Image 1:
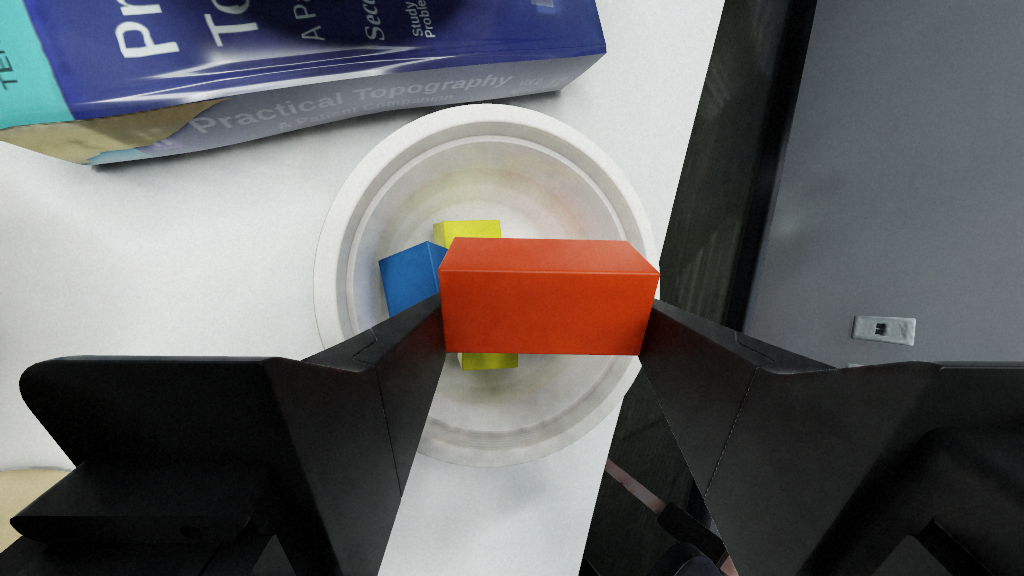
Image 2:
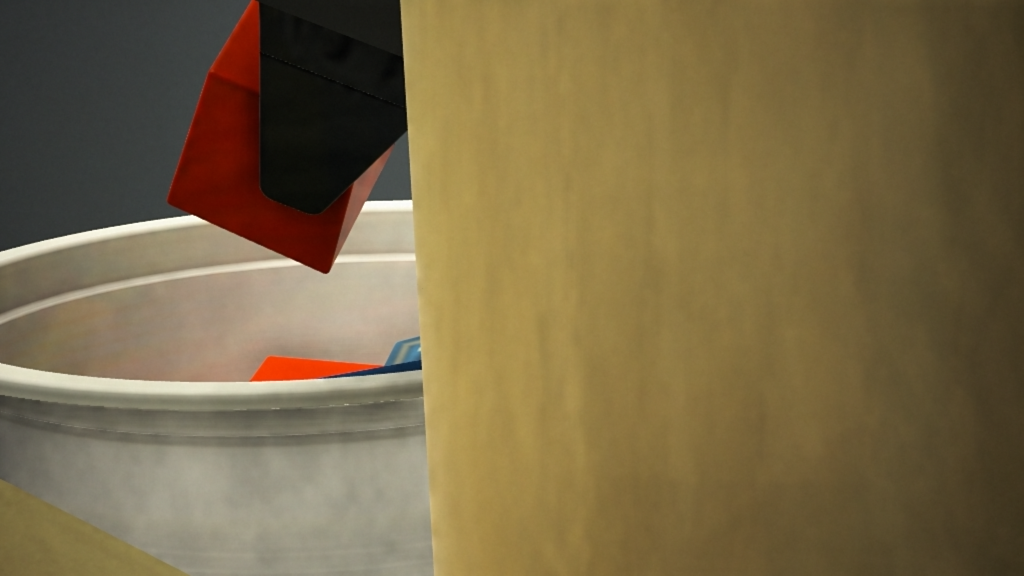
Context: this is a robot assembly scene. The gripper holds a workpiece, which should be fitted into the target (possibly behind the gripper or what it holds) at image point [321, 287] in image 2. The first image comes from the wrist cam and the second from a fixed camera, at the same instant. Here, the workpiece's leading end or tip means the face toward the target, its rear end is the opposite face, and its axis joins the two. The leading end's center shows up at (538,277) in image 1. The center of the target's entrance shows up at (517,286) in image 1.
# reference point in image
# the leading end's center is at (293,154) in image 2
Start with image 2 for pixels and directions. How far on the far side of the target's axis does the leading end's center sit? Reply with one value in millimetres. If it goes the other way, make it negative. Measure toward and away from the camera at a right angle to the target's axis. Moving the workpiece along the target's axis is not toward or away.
0.3
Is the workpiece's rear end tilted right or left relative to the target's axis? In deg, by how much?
21° right
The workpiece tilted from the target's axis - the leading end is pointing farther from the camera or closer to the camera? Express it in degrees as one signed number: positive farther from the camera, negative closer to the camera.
27
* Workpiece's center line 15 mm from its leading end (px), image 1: (541,298)
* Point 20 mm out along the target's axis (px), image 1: (536,286)
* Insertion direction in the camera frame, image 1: [-0.33, -0.01, 0.94]
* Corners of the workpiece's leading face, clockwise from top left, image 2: (261,40), (413,108), (327,277), (163,204)
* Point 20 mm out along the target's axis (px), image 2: (314,175)
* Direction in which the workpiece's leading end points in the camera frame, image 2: [-0.34, 0.75, 0.56]
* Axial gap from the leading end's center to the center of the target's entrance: 23.9 mm
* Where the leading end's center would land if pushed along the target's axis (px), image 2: (301,288)
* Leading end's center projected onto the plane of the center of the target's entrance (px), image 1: (515,278)
